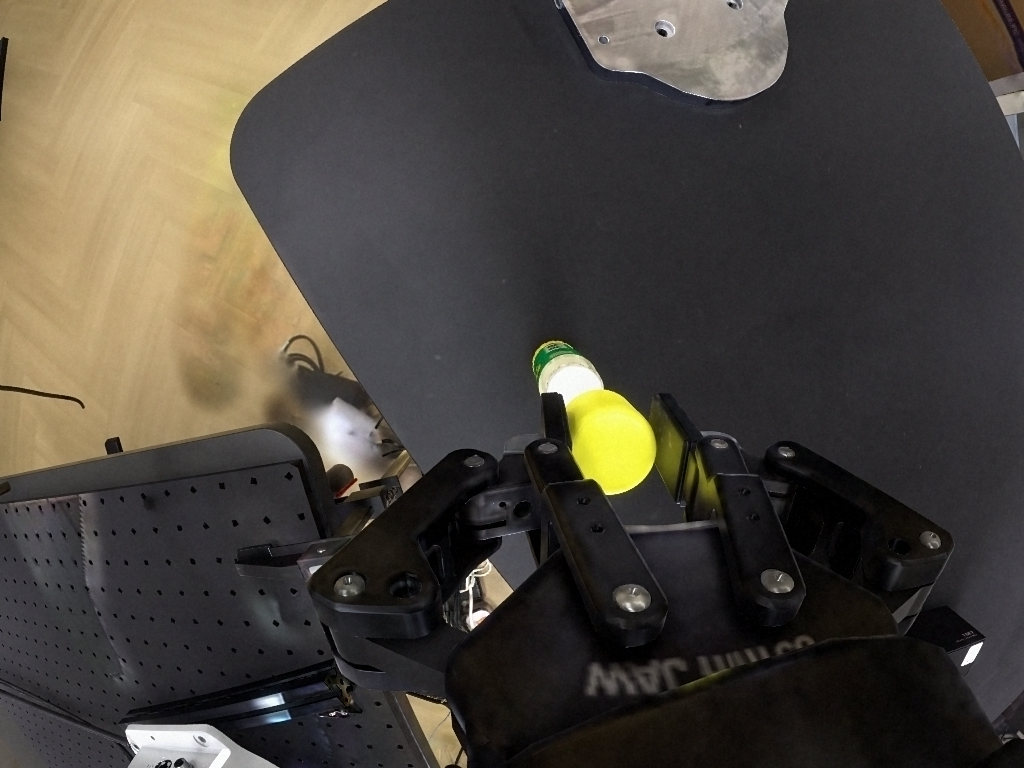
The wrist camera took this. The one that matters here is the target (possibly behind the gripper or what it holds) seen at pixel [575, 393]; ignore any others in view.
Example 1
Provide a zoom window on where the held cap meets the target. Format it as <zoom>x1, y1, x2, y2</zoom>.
<zoom>510, 320, 660, 470</zoom>
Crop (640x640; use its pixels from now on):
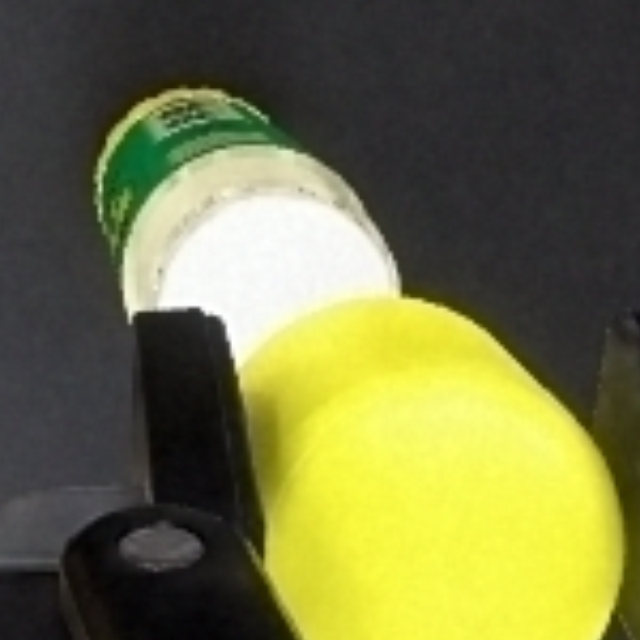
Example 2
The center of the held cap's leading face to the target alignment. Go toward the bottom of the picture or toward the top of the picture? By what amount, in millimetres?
Up, 8.1 mm
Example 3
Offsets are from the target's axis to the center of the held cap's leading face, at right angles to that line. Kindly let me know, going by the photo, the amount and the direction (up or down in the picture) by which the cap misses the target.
Down, 8.1 mm
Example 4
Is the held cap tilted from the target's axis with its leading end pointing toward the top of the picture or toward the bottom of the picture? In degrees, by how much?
Up, 0.7°
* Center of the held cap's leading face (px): [376, 466]
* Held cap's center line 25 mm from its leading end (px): [427, 550]
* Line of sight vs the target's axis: 12.6°
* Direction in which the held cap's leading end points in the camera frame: [0.01, -0.17, 0.98]
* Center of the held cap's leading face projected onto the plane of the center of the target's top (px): [328, 391]
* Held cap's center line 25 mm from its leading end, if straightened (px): [428, 546]
